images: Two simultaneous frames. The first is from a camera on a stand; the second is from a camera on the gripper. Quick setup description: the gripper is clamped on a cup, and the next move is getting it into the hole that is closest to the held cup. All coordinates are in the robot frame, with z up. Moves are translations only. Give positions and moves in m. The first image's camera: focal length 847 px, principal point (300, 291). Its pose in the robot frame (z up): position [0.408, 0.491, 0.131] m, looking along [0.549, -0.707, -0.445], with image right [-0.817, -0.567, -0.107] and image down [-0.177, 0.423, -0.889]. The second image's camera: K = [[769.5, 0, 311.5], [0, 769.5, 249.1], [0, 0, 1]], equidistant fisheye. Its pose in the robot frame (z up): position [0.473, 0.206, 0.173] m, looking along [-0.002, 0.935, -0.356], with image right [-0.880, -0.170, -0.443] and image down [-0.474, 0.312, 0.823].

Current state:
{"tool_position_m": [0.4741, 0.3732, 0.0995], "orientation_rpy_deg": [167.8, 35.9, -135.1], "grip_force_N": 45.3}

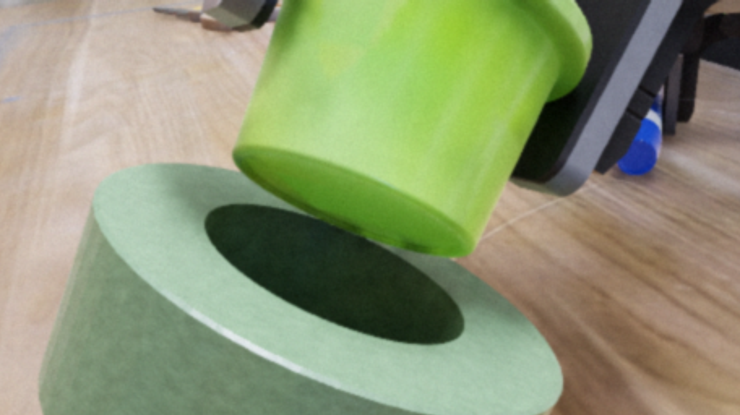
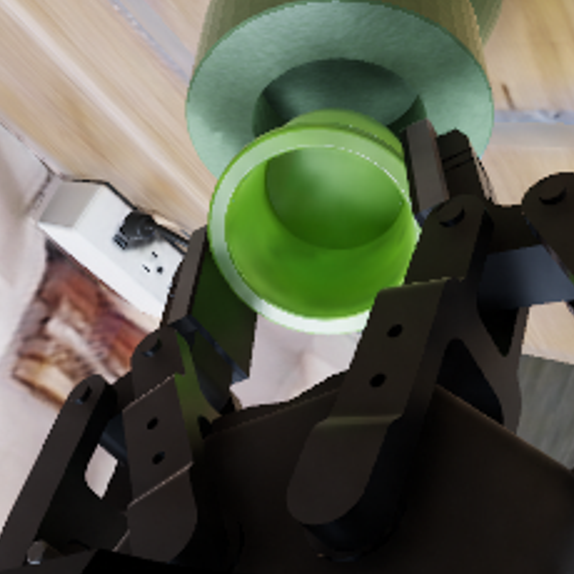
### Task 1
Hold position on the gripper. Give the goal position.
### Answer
[0.4741, 0.3732, 0.0995]
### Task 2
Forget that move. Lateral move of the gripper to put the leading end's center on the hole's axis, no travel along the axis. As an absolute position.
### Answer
[0.4757, 0.3659, 0.0976]
